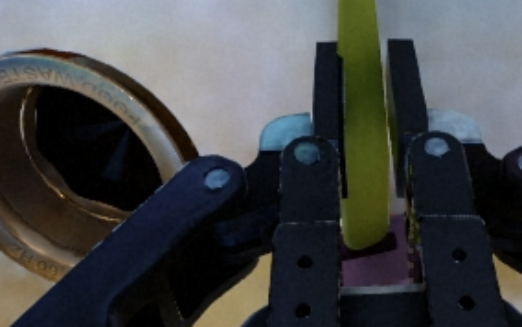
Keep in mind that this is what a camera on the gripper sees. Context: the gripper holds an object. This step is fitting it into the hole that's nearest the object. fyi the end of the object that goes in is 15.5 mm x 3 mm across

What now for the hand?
Tilt the object's back end 8° to the left and 18° toward the viewer, pivoting on its leading end. Turn it 20° clockwise, as seen from its back end. Then guide it straight in.
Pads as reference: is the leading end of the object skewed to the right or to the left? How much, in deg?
0°
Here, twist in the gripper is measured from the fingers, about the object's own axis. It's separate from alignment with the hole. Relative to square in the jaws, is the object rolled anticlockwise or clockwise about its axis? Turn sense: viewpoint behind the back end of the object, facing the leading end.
Anticlockwise
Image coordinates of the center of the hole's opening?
[366, 246]
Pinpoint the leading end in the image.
[366, 245]
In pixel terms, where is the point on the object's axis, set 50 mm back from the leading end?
[361, 94]
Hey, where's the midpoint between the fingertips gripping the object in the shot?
[363, 70]
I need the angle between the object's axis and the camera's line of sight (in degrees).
51°
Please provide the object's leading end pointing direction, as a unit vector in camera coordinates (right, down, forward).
[0.02, 0.90, 0.43]
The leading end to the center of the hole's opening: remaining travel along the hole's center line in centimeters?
0.09 cm
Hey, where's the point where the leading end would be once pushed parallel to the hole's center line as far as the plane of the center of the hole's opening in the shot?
[366, 246]
